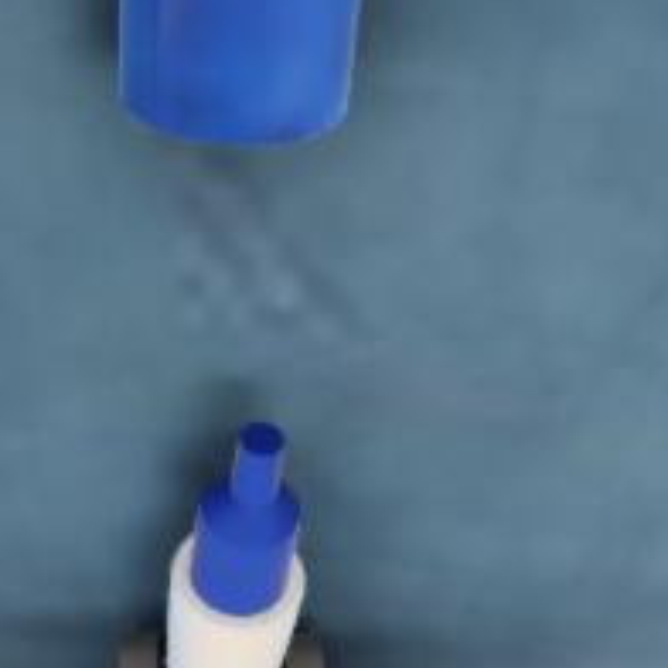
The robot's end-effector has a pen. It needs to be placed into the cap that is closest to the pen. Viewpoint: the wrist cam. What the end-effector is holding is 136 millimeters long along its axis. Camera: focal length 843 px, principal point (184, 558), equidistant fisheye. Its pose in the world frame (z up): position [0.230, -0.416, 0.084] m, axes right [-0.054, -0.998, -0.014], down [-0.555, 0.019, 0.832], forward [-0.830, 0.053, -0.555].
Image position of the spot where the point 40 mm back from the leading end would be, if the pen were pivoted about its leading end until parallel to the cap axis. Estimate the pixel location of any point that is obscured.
(231, 651)
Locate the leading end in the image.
(262, 438)
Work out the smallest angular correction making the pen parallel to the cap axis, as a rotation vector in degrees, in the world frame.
[0, 0, 1]
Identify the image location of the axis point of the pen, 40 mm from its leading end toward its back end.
(225, 649)
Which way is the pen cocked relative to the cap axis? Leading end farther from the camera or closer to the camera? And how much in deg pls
0 deg
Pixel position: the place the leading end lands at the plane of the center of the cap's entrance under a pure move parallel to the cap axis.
(304, 103)
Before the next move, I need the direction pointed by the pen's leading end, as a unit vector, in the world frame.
[1.00, -0.09, 0.01]
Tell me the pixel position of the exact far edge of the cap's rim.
(239, 57)
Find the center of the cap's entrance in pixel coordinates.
(233, 94)
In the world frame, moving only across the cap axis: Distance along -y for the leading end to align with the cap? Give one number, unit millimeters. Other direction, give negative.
-4.4
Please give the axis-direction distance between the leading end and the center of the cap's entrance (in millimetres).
31.9 mm
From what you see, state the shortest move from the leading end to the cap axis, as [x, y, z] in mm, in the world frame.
[0.3, 4.4, -0.7]
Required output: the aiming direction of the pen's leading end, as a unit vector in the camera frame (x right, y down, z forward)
[0.04, -0.55, -0.83]
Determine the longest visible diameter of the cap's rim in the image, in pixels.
211 px
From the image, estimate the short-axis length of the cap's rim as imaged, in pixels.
84 px
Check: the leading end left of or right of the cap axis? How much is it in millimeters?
right, 4.4 mm
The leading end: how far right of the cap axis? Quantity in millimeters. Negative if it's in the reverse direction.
4.4
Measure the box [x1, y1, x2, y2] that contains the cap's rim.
[128, 57, 338, 141]
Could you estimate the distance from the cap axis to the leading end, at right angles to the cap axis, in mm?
4.5 mm
